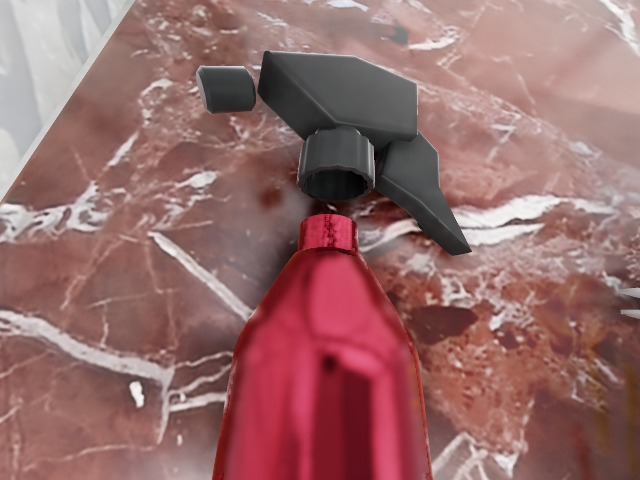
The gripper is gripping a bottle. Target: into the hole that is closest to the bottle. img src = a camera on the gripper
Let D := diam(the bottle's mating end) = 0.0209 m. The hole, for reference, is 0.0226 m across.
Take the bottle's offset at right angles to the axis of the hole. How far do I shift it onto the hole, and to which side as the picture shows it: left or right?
2 mm to the right
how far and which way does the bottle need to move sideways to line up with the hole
2 mm right
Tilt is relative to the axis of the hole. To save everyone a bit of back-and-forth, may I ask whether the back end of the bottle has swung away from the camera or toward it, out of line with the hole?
Toward
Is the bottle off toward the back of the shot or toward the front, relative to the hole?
Toward the back
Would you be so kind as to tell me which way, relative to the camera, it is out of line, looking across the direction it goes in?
Away from the camera
